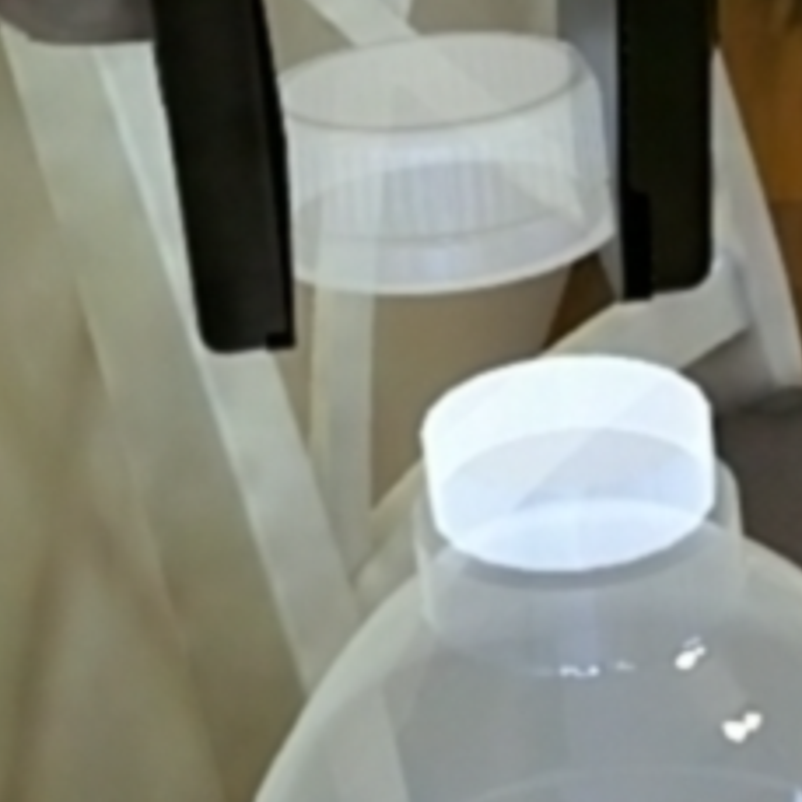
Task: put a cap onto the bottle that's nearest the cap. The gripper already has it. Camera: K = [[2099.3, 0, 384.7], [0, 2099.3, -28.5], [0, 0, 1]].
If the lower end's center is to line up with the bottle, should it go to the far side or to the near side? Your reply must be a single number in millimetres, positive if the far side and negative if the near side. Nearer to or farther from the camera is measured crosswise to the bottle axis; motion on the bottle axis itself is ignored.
-3.9
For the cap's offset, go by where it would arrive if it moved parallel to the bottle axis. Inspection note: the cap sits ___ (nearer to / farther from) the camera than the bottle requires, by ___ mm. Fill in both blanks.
Farther from, 3.9 mm
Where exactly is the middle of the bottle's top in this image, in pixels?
(564, 417)
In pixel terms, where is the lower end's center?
(442, 221)
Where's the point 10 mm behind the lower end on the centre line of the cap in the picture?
(429, 97)
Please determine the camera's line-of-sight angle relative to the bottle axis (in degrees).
63°
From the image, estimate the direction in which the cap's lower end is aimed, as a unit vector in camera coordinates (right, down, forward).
[0.10, 0.96, 0.24]
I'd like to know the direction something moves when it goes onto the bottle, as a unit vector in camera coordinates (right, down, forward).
[0.12, 0.96, 0.25]
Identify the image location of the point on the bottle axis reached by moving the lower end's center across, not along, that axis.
(544, 230)
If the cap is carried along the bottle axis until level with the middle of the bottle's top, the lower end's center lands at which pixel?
(463, 404)
